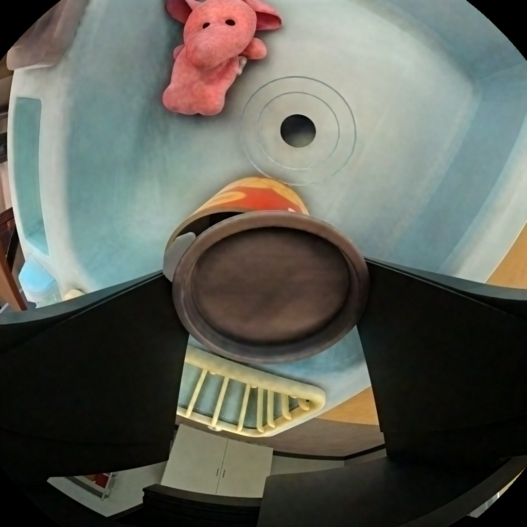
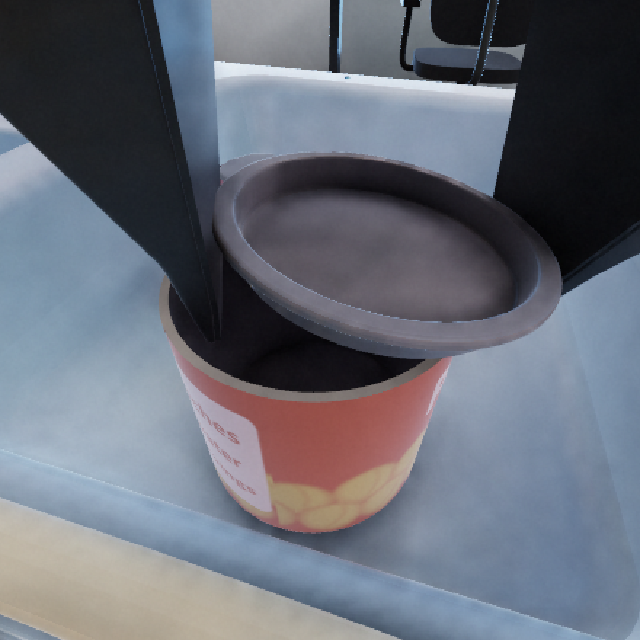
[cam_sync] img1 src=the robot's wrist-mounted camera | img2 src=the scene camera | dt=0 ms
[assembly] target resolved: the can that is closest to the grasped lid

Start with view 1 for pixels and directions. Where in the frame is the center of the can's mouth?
(237, 285)
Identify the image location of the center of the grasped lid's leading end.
(271, 294)
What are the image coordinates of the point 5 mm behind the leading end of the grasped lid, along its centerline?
(271, 303)
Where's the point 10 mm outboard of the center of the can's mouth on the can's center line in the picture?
(231, 303)
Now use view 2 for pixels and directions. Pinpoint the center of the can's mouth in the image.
(315, 276)
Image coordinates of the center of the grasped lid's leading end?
(378, 252)
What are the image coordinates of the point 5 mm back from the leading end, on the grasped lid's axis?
(384, 232)
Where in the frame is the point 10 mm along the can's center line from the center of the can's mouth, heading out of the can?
(315, 235)
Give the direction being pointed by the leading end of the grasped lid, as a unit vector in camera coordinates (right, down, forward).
[-0.17, 0.77, 0.61]
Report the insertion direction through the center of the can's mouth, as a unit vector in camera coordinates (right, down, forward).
[-0.03, 0.76, 0.65]
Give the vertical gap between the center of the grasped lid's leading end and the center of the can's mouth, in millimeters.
4 mm
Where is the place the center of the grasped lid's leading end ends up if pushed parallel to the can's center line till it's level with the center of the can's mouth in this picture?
(376, 269)
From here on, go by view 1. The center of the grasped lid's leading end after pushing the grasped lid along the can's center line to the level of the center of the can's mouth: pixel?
(272, 286)
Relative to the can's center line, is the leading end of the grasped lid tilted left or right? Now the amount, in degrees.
Left, 8°
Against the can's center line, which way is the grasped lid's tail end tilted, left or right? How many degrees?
Right, 8°
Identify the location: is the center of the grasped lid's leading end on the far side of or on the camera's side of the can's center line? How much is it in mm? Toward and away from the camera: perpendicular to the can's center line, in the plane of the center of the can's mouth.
Camera's side, 4 mm
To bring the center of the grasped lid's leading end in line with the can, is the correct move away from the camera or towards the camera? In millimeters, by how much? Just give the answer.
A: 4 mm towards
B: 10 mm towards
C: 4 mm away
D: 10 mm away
C
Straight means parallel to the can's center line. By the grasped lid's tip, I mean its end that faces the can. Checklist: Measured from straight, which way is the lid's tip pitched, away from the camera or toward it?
The tip is pitched 3° away from the camera.
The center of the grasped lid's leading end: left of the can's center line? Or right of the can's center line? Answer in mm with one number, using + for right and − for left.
13
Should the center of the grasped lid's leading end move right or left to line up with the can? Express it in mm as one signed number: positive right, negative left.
-13
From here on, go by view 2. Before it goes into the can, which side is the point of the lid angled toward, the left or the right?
It's angled toward the left.
